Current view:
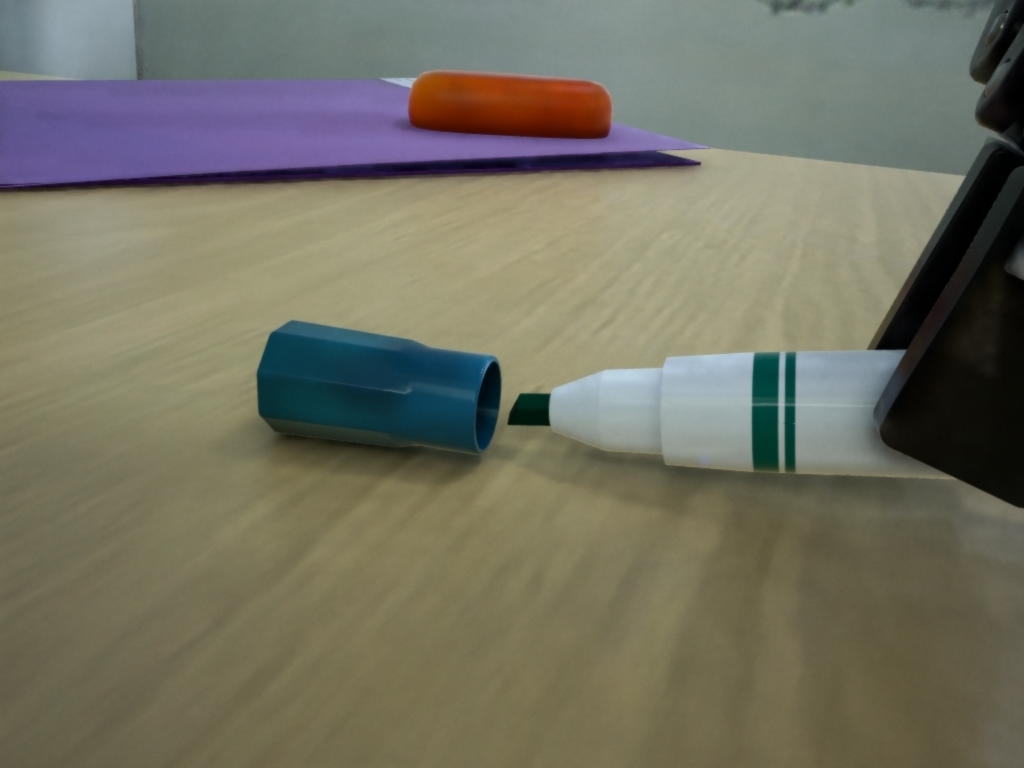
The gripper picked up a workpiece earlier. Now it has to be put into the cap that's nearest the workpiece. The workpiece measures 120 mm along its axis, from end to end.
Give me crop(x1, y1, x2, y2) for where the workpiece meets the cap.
crop(460, 310, 680, 530)
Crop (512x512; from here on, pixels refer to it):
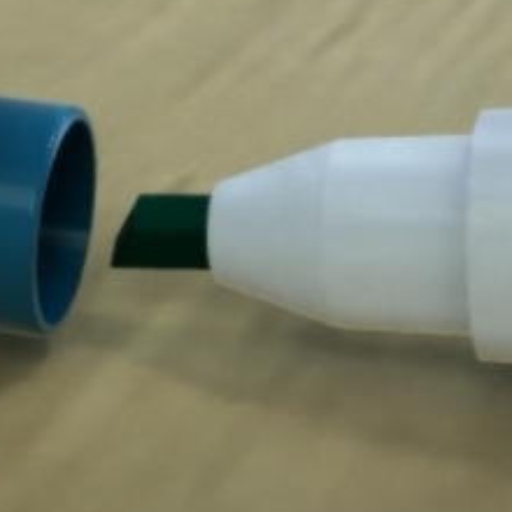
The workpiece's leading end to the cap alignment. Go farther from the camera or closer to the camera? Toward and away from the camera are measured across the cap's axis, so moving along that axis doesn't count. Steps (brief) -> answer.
Leading end at (108, 239), cap at (66, 222)
Gap along the axis ≈ 0.9 mm
Pushed straight in, it lands at (94, 237)
Its miss has a component of 30.1 px farther from the camera
Scale that way ≈ 3.77 px/mm
Offset = 30.1 / 3.77 = 8.0 mm
=> closer
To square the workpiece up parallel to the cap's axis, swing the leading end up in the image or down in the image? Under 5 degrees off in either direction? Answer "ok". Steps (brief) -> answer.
Leading end at (108, 239)
20 mm back along its center line: (412, 242)
If it were straight, that would be at (411, 282)
The difference has a component of 39.9 px up in the image
At about 15.76 px/mm, that's 39.9 / 15.76 = 2.5 mm
Its rear end leans asin(2.5 / 20) = 7° that way, so its leading end points down in the image
=> up
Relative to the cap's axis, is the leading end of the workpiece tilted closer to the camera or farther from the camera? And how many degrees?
farther, 2 degrees
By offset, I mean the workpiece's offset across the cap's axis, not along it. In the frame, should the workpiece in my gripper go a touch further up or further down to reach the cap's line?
up
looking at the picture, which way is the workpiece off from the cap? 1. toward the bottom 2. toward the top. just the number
1
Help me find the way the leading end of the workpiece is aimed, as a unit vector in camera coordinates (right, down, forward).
[-0.96, 0.00, 0.26]
